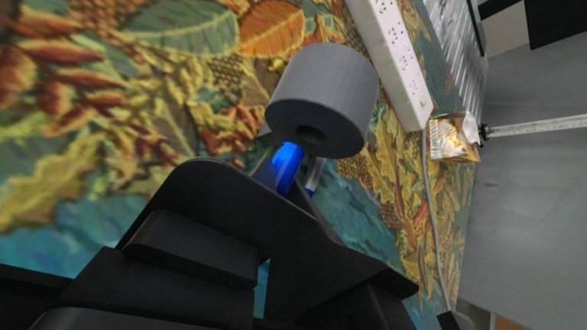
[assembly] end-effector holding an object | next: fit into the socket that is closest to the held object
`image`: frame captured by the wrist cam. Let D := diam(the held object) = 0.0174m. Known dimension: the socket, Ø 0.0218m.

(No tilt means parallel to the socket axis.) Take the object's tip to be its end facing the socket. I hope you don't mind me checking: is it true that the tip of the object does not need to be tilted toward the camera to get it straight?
No
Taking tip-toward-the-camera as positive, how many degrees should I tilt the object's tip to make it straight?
8 degrees
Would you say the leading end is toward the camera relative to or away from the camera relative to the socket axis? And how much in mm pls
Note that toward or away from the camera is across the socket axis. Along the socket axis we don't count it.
Away, 3.2 mm
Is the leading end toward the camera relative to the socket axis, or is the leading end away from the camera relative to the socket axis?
Away
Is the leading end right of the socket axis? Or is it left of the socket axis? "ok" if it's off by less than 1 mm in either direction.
Left
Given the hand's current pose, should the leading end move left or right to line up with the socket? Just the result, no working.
Right
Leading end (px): (293, 150)
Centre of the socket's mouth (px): (311, 135)
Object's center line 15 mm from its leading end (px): (283, 169)
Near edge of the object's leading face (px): (295, 143)
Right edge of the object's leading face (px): (305, 155)
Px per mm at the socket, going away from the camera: 0.7
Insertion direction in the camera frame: [0.36, -0.89, 0.28]
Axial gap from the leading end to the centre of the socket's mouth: 13.0 mm
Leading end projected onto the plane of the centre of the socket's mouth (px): (299, 133)
